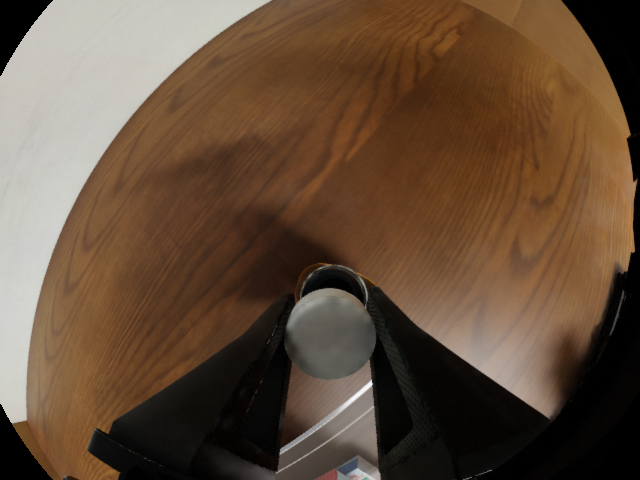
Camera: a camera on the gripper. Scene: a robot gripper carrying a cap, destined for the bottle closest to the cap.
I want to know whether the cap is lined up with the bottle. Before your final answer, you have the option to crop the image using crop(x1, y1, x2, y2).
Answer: crop(230, 260, 410, 440)
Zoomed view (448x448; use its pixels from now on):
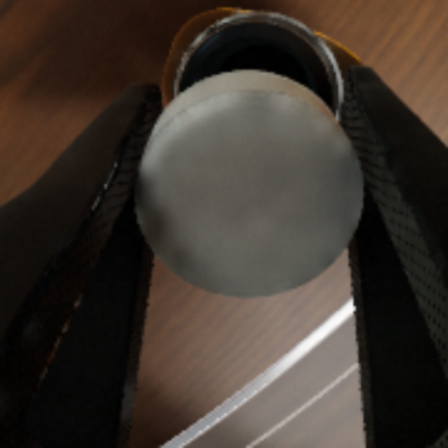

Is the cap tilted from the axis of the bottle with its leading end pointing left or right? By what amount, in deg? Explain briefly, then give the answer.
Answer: Leading end at [247, 169]
10 mm back along its center line: [249, 192]
If it were straight, that would be at [241, 181]
The difference has a component of 7.3 px right
At about 7.49 px/mm, that's 7.3 / 7.49 = 1.0 mm
Its rear end leans asin(1.0 / 10) = 6° that way, so its leading end points left
So: Left, 6°

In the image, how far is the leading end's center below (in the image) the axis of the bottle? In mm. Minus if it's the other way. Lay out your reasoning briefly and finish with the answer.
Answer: Leading end at [247, 169], bottle at [254, 98]
Gap along the axis ≈ 4.7 mm
Pushed straight on, it lands at [249, 165]
Its miss has a component of 66.6 px down in the image
Scale that way ≈ 6.28 px/mm
Offset = 66.6 / 6.28 = 10.6 mm
So: 10.6

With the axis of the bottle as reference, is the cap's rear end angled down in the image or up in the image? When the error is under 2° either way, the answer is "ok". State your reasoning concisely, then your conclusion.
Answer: Leading end at [247, 169]
10 mm back along its center line: [249, 192]
If it were straight, that would be at [241, 181]
The difference has a component of 11.4 px down in the image
At about 7.2 px/mm, that's 11.4 / 7.2 = 1.6 mm
Its rear end leans asin(1.6 / 10) = 9° that way, so its leading end points up in the image
So: Down
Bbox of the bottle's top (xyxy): [176, 21, 332, 175]
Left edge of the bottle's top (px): [174, 98]
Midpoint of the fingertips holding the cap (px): [250, 104]
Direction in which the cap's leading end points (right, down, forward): [0.01, 0.04, 1.00]
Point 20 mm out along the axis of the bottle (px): [244, 105]
